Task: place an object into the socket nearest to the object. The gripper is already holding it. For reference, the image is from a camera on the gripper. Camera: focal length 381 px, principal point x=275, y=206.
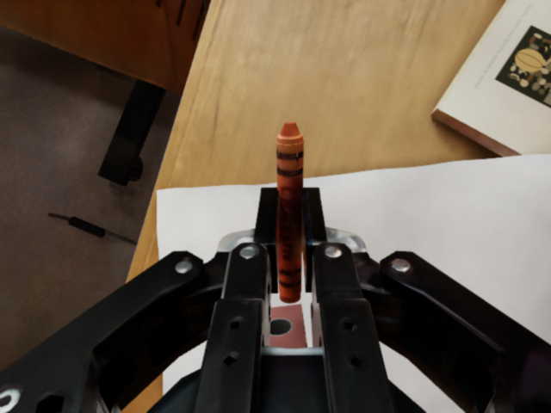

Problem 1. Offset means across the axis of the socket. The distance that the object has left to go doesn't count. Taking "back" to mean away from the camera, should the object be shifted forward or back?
back
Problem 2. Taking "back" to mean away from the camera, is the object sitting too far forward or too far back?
too far forward
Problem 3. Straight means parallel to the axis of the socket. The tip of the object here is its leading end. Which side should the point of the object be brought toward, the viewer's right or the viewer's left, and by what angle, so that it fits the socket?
The viewer's right, 6.8°
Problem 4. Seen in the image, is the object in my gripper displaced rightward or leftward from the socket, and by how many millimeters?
Rightward, 8 mm
